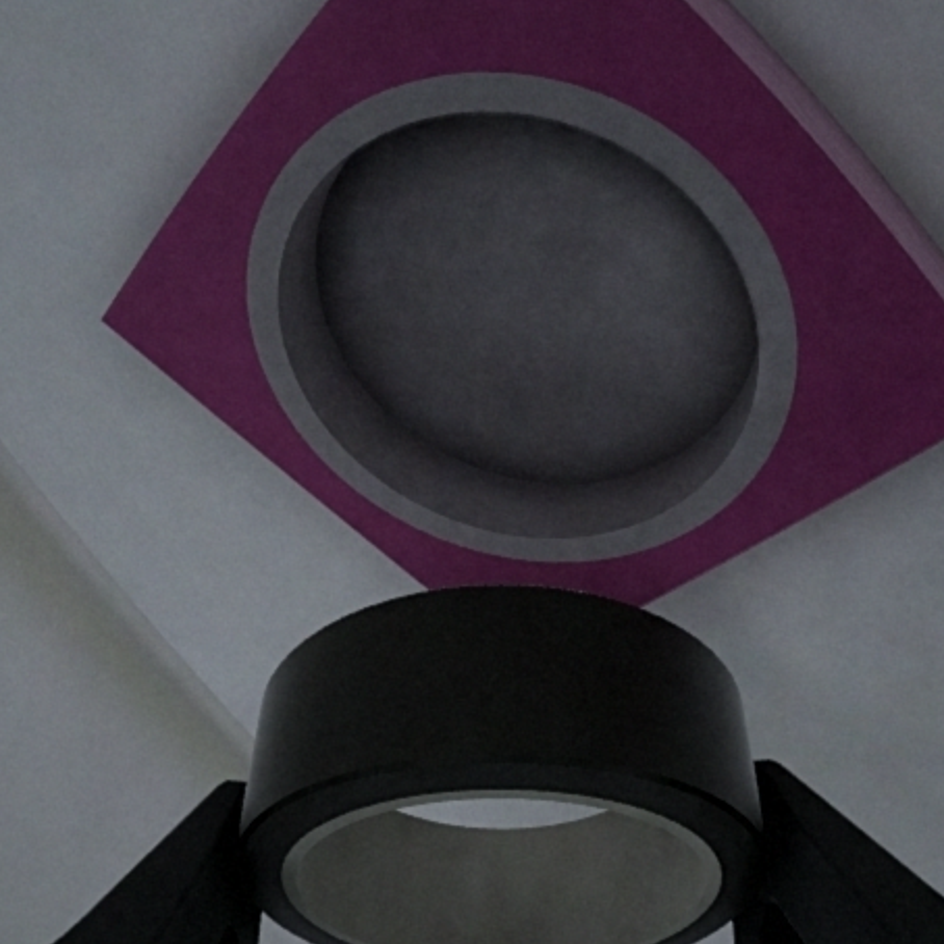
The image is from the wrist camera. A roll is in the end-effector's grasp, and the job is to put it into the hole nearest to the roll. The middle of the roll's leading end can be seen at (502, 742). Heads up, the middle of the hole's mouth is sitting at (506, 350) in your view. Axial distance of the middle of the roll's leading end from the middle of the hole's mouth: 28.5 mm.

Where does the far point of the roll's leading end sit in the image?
(452, 847)
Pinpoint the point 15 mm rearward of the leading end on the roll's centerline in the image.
(501, 870)
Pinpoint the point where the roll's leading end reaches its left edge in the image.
(261, 704)
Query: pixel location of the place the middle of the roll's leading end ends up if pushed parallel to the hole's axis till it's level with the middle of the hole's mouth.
(558, 560)
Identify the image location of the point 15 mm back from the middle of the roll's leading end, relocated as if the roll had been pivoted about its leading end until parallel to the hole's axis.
(463, 862)
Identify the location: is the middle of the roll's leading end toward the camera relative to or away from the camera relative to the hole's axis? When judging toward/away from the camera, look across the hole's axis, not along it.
Away
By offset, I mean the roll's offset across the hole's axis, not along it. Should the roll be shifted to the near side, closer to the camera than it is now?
Yes
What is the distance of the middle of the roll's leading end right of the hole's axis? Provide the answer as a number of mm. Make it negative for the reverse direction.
+14
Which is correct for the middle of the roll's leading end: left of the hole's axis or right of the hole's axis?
Right
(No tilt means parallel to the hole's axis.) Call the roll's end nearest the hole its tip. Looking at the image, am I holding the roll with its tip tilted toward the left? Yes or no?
Yes
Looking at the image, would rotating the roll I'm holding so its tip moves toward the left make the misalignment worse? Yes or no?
Yes
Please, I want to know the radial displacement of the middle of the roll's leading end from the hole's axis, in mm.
30 mm
